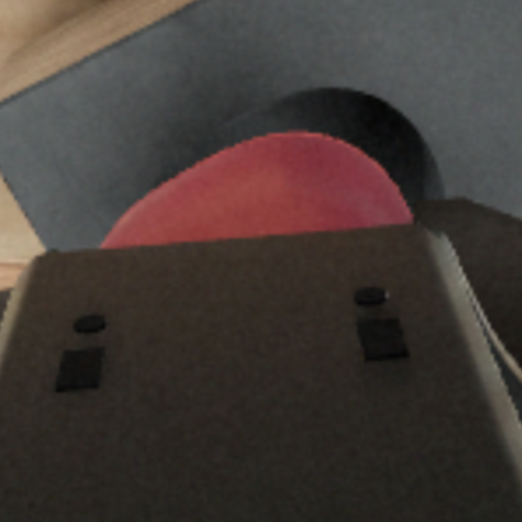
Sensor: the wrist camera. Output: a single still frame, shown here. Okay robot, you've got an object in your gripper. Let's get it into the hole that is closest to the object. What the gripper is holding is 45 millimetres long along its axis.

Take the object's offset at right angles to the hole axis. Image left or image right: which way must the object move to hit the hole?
Image right
